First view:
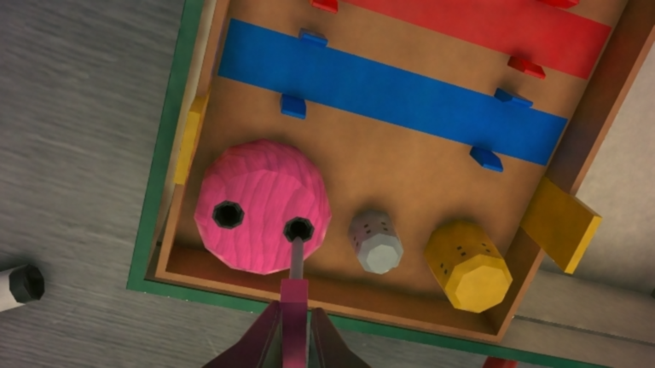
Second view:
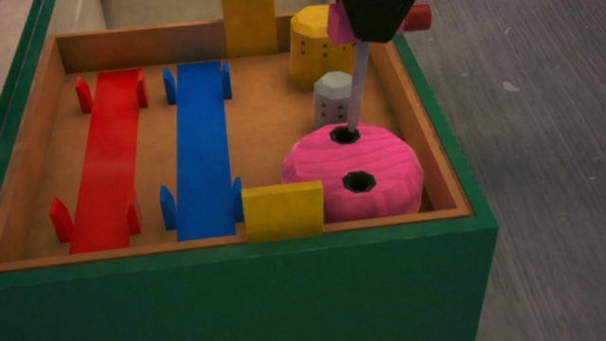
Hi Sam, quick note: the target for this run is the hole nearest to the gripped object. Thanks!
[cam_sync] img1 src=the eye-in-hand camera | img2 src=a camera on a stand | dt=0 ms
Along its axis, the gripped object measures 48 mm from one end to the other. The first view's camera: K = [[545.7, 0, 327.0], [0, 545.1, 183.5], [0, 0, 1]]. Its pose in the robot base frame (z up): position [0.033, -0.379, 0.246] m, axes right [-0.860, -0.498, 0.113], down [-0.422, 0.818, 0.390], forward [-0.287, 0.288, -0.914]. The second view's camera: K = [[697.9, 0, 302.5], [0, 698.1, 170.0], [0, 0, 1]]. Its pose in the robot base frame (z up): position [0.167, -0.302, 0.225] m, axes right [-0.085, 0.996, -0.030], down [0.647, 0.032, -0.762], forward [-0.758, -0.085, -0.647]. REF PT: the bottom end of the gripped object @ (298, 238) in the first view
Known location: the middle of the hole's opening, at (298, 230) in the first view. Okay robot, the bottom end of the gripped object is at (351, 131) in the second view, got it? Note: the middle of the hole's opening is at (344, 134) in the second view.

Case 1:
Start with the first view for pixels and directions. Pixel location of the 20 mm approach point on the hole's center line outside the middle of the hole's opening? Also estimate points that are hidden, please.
(303, 261)
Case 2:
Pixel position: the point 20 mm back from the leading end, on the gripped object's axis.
(296, 272)
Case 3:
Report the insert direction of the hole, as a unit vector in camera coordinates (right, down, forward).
[-0.11, -0.39, 0.91]
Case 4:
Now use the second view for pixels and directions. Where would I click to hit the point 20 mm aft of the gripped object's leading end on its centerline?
(358, 82)
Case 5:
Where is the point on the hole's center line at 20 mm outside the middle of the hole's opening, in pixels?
(345, 84)
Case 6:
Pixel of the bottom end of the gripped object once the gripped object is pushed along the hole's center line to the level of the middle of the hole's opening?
(351, 133)
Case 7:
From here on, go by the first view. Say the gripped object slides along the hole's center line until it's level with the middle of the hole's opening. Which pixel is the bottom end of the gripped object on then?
(297, 236)
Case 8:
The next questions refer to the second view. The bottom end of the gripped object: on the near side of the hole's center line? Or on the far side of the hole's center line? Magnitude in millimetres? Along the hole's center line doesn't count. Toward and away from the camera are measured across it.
0.8 mm to the far side
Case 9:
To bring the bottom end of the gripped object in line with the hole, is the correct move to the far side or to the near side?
Near side
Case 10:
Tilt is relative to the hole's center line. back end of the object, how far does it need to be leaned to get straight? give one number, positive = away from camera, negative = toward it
+3°
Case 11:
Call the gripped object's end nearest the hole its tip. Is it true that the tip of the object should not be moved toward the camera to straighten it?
No
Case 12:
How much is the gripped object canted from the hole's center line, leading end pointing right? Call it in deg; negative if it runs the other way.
-5
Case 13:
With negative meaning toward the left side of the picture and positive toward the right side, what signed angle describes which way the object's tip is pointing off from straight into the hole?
-5°
